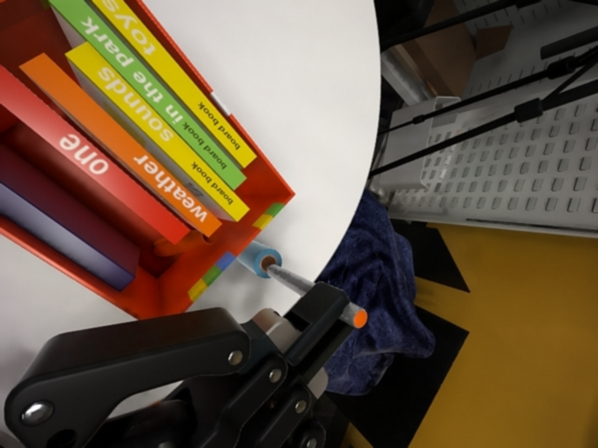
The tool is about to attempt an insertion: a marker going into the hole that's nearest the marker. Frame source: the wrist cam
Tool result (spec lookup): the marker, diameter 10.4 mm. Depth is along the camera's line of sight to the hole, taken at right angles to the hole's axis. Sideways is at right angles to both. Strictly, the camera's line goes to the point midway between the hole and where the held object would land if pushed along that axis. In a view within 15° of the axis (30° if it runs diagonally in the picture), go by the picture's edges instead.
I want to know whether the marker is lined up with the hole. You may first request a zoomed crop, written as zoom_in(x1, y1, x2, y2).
zoom_in(240, 220, 340, 320)
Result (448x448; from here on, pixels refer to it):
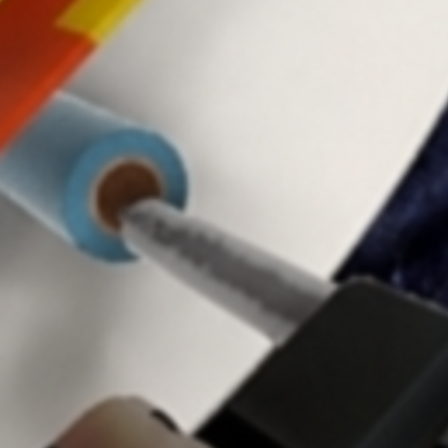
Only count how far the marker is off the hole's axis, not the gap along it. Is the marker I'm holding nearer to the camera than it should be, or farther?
It's nearer than it should be.
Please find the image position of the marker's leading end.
[122, 212]
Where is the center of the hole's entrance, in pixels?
[128, 196]
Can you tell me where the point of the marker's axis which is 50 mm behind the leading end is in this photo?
[272, 296]
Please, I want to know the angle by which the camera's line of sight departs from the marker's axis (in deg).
27°
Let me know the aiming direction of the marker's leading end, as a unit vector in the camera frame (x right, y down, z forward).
[-0.51, -0.08, 0.86]
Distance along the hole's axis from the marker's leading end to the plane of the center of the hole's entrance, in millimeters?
5.6 mm
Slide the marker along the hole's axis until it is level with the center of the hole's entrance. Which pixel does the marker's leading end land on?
[109, 204]
